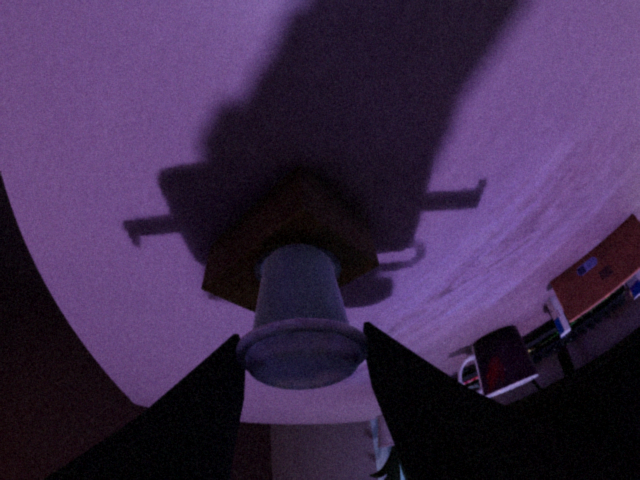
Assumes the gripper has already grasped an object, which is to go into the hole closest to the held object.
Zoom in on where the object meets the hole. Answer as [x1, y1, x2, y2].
[160, 120, 460, 420]
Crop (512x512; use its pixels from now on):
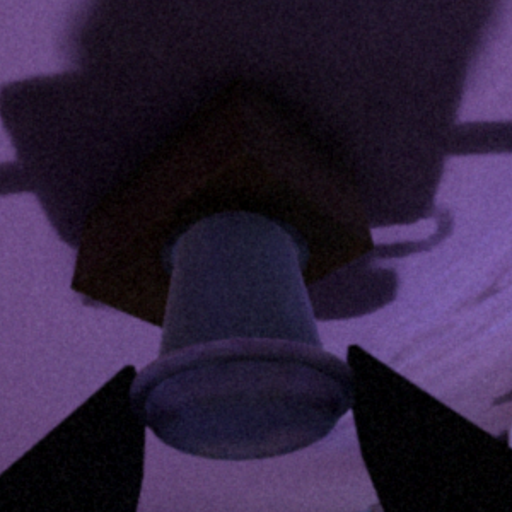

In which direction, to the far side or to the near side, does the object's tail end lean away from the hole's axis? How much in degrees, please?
near side, 7°

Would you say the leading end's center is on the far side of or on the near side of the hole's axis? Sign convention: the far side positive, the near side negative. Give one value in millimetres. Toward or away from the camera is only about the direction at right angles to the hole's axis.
-11.6

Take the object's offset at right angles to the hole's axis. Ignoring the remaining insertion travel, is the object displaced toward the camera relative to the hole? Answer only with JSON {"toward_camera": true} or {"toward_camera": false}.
{"toward_camera": true}
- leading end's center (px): [234, 250]
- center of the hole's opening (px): [235, 260]
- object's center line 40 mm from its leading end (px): [245, 424]
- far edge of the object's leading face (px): [236, 286]
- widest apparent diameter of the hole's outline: 128 px
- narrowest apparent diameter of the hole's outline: 76 px
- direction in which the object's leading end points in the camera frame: [-0.09, -0.65, 0.76]
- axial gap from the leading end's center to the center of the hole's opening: 5.7 mm
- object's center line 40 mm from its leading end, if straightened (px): [242, 433]
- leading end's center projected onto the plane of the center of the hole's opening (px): [234, 230]
